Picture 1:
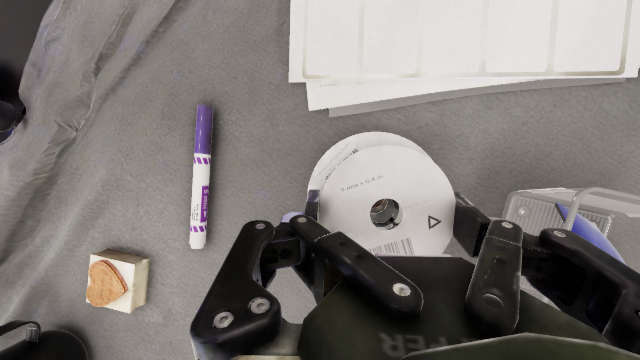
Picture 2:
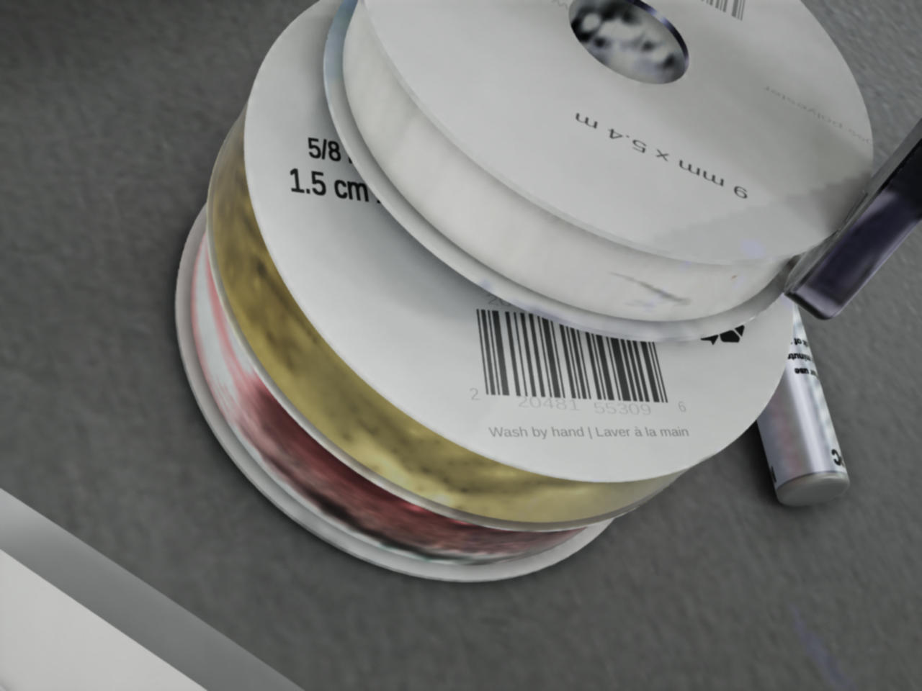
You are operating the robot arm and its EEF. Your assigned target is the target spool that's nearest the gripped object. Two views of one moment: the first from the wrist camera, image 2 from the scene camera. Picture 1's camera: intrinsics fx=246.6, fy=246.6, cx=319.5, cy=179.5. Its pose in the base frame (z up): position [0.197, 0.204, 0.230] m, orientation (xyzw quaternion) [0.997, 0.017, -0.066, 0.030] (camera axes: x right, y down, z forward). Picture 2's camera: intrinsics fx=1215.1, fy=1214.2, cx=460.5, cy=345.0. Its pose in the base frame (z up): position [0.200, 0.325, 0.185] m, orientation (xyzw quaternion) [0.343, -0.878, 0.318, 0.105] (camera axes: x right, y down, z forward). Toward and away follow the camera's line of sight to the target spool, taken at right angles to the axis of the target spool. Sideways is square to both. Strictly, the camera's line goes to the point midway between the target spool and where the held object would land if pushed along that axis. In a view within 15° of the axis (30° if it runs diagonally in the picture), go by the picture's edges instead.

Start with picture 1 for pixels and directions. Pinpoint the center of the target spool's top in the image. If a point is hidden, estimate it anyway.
[373, 200]

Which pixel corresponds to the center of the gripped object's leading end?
[379, 208]

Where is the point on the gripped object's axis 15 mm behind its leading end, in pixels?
[384, 213]

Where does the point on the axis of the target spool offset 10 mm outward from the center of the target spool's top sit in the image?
[374, 202]

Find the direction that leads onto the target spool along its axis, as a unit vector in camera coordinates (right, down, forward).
[0.13, -0.06, 0.99]

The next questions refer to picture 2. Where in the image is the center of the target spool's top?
[542, 198]

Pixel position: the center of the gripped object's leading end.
[576, 127]

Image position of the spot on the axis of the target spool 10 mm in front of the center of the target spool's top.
[571, 162]

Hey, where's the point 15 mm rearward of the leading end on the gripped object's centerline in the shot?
[618, 57]

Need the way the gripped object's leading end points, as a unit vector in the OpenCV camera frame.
[-0.35, 0.57, 0.75]

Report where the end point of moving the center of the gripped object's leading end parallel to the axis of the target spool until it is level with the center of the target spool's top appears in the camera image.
[540, 174]

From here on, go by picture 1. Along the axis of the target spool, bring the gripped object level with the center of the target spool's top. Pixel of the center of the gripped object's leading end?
[377, 205]

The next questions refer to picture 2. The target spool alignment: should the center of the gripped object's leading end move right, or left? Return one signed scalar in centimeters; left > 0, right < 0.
-0.28

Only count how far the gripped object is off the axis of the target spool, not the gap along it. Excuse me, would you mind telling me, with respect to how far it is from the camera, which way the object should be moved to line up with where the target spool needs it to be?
Nearer the camera

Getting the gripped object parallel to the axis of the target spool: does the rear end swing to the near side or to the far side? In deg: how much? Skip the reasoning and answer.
near side, 3°

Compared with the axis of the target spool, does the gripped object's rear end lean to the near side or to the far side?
far side

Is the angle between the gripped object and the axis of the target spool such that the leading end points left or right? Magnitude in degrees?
right, 5°

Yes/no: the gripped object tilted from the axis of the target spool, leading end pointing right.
yes

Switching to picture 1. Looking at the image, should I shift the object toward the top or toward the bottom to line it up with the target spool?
Shift it toward the top of the image.

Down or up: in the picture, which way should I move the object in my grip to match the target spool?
up

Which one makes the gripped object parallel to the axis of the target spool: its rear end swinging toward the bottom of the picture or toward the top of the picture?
up

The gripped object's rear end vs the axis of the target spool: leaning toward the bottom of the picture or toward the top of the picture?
down

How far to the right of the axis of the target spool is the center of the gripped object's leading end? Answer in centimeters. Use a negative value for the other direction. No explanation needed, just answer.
0.31
